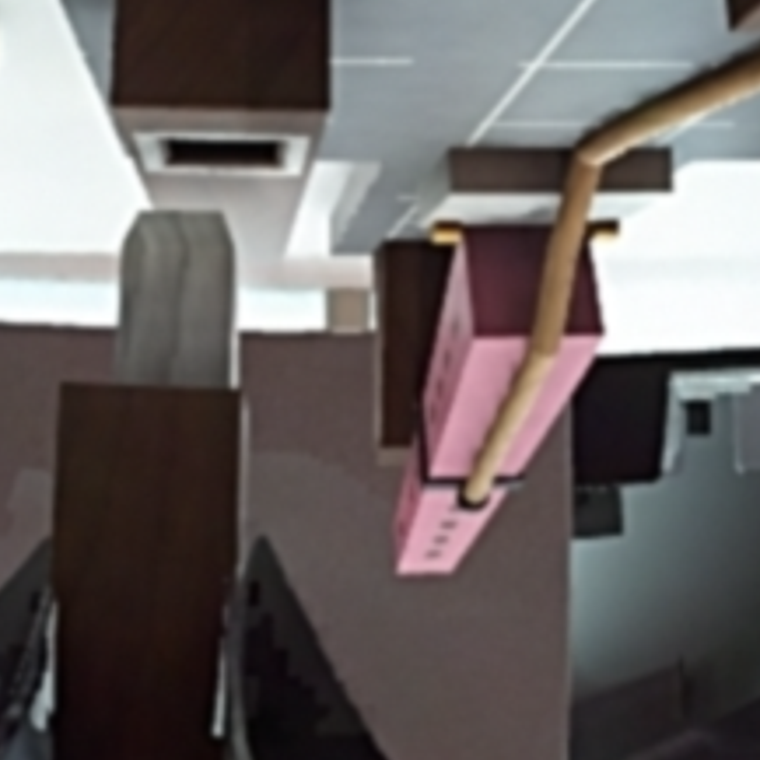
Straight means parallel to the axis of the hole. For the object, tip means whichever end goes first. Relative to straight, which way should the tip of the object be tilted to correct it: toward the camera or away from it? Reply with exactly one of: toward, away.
toward
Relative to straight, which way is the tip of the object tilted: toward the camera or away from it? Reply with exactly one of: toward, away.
away
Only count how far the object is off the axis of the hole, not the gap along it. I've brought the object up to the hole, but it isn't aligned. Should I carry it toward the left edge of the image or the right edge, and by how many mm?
The right edge, 3.4 mm
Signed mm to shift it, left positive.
-3.4 mm
